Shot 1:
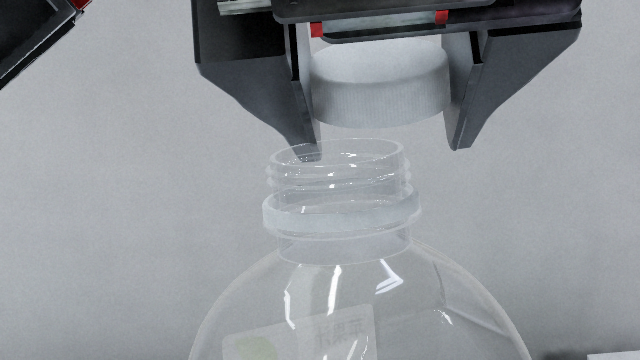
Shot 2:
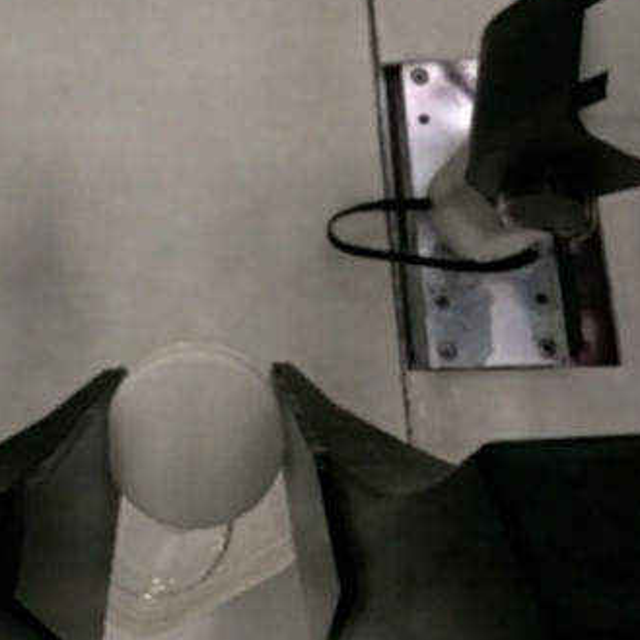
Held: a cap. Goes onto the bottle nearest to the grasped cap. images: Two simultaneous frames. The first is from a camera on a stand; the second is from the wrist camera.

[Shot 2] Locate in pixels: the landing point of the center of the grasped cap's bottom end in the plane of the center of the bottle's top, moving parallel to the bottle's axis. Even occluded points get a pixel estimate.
(198, 424)
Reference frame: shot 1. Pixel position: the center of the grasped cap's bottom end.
(379, 102)
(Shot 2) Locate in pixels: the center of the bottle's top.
(148, 524)
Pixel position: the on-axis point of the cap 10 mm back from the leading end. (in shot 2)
(194, 437)
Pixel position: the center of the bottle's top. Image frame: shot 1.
(336, 151)
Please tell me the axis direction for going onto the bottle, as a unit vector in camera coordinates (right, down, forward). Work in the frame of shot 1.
[0.09, 0.97, 0.22]
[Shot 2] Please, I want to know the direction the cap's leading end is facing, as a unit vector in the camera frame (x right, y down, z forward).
[0.01, -0.02, 1.00]
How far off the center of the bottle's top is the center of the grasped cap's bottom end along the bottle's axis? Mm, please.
8 mm
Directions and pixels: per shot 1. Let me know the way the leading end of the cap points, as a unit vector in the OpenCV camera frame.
[0.09, 0.91, 0.40]
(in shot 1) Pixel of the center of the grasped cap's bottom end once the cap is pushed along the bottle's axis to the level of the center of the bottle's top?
(381, 131)
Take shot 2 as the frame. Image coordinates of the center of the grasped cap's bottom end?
(196, 426)
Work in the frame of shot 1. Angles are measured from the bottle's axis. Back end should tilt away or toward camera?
away
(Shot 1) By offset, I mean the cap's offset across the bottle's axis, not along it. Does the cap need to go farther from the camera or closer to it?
Closer to the camera, by 23 mm.
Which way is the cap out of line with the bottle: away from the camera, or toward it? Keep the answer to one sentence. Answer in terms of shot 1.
It is out of line away from the camera.
